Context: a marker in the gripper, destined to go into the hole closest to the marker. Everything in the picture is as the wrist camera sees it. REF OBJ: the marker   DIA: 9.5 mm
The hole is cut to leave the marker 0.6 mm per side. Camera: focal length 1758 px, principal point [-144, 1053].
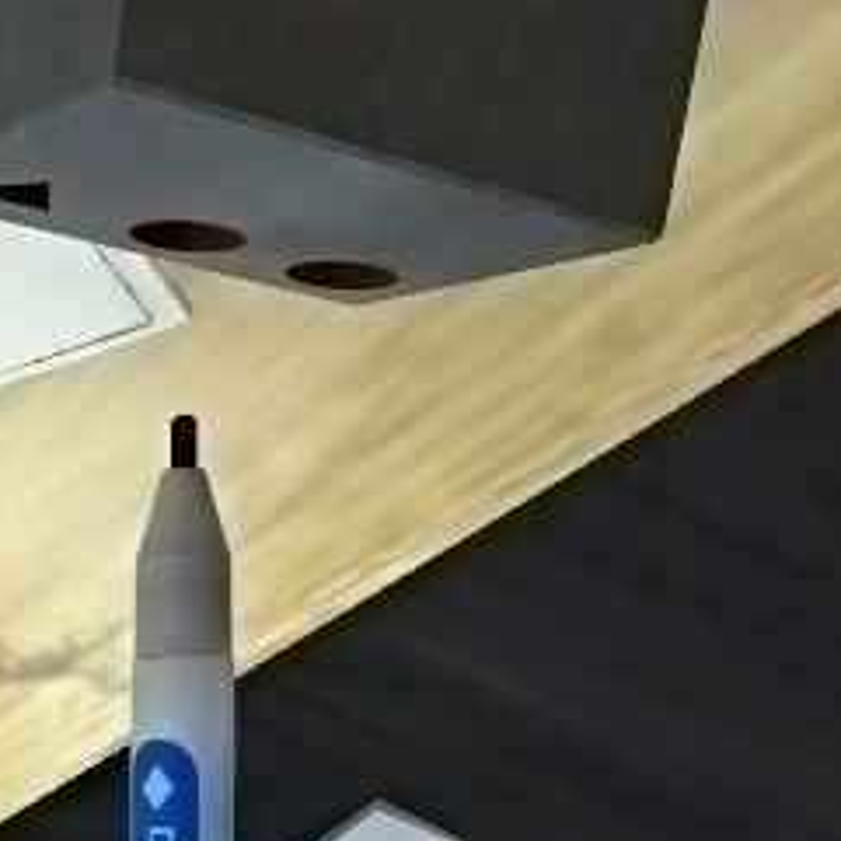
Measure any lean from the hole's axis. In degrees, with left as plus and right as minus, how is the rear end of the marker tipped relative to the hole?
-8°

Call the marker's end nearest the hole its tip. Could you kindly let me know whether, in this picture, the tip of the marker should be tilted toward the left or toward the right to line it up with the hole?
The tip should be tilted toward the right.

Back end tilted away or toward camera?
toward

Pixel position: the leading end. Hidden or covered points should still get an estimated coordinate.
[184, 414]

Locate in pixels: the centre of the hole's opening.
[187, 237]

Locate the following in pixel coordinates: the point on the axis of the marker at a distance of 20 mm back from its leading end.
[183, 638]

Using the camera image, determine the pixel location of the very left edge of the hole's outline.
[129, 232]

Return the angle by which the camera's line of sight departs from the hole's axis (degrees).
76

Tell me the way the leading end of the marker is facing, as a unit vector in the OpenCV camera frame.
[-0.02, -0.99, -0.12]

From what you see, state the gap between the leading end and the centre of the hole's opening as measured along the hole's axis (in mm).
15.6

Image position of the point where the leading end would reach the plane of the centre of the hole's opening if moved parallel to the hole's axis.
[210, 231]

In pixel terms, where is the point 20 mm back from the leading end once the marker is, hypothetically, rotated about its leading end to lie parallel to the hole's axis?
[152, 638]

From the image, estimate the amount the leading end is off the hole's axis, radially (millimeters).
3.1

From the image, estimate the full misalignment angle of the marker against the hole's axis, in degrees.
9
